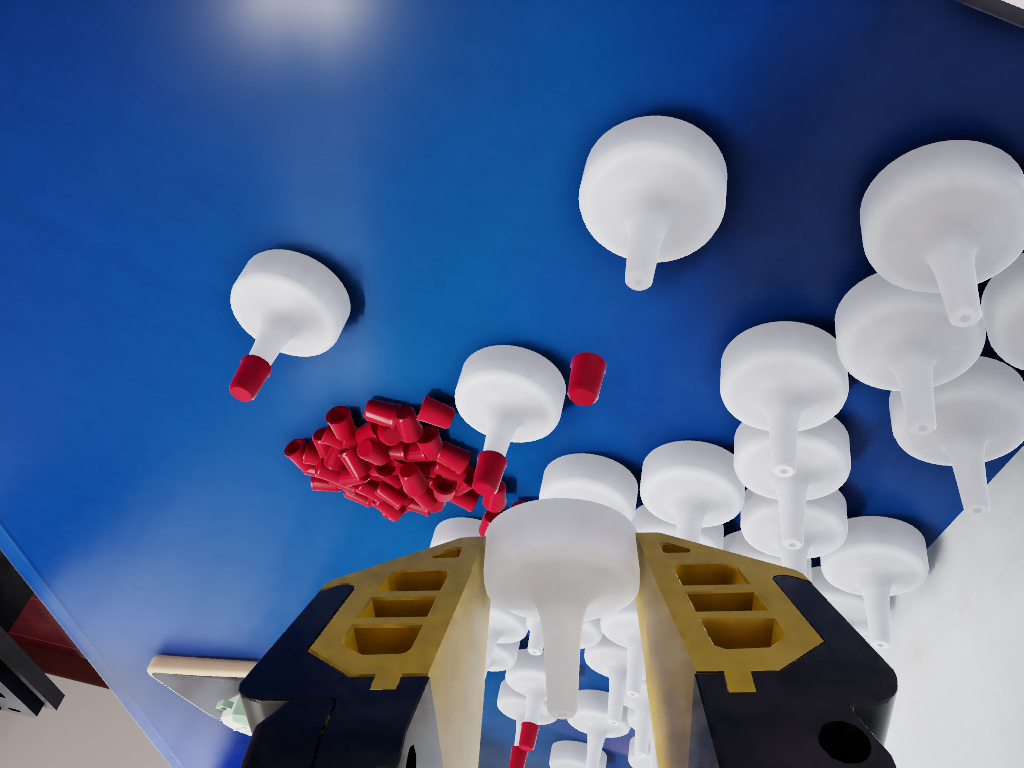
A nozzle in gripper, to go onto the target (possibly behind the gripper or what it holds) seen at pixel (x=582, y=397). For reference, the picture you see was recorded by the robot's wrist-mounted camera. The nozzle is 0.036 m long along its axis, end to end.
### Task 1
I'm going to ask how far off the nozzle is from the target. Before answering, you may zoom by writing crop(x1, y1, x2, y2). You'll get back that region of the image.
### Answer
crop(370, 290, 840, 760)
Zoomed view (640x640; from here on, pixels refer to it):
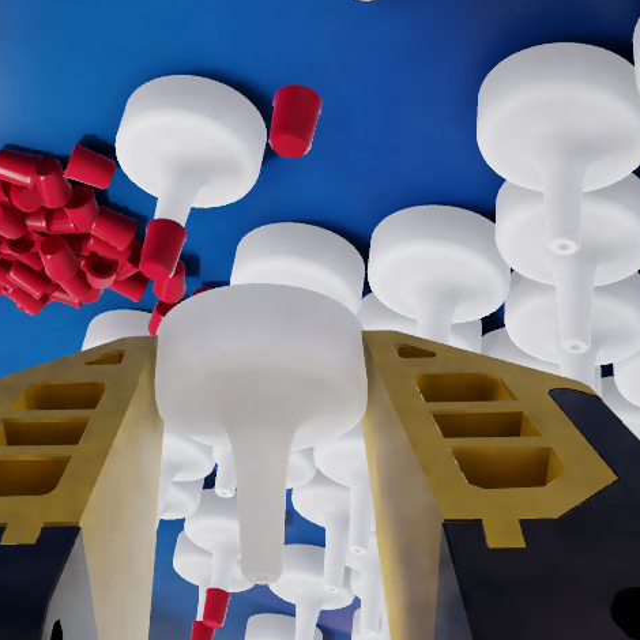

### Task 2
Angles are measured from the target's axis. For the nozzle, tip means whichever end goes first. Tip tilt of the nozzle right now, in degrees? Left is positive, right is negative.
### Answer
+9.8°

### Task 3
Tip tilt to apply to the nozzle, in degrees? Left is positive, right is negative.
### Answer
-9.8°

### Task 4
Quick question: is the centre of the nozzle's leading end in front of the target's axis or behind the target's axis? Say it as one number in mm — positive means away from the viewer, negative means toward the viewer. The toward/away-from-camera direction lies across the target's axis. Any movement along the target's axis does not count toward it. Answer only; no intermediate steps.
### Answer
8.0

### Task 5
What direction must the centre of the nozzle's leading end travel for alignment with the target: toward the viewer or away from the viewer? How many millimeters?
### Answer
8.0 mm toward

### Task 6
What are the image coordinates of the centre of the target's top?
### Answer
(289, 146)

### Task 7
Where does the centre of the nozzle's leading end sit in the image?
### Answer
(260, 340)

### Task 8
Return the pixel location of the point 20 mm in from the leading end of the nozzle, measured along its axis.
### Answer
(261, 464)

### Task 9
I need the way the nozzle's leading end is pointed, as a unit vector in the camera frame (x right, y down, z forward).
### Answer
[0.03, -0.75, 0.66]

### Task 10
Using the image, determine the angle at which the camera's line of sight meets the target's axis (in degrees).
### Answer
49.2

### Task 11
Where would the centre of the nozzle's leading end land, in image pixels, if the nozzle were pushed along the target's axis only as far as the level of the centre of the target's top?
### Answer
(291, 177)

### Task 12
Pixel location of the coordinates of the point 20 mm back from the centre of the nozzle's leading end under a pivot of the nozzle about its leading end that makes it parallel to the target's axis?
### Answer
(237, 461)
